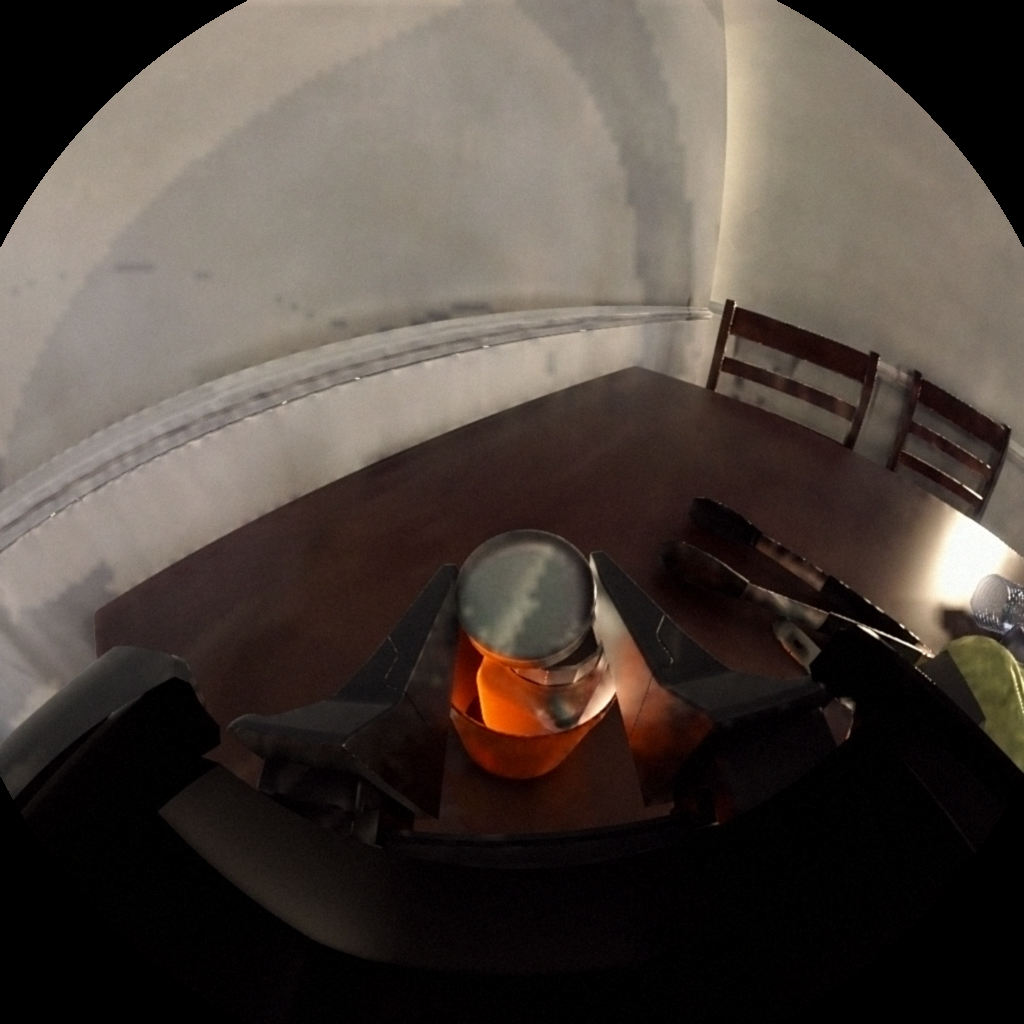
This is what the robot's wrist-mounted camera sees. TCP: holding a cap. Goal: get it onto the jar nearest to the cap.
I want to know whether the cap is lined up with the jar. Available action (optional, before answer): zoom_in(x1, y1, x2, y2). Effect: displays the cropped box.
zoom_in(430, 540, 700, 810)
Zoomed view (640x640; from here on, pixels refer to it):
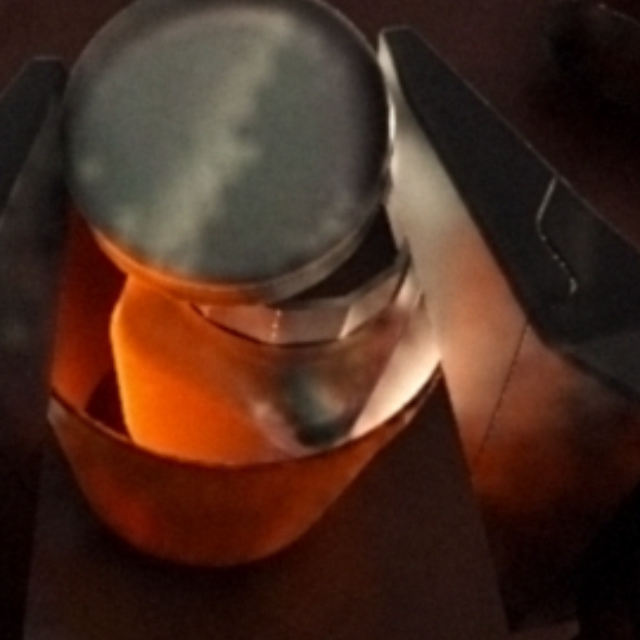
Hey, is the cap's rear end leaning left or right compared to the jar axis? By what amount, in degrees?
4° left
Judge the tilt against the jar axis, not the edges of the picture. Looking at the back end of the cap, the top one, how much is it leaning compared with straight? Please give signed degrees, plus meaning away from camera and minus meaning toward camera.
-20°
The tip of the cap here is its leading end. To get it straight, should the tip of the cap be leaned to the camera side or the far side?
Lean it 20° to the camera side.
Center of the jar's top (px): (293, 202)
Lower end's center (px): (229, 154)
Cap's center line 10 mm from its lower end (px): (226, 125)
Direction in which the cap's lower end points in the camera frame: [0.08, 0.57, 0.82]
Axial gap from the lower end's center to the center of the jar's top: 8.1 mm
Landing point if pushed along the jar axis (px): (225, 191)
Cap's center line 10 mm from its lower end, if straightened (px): (235, 104)
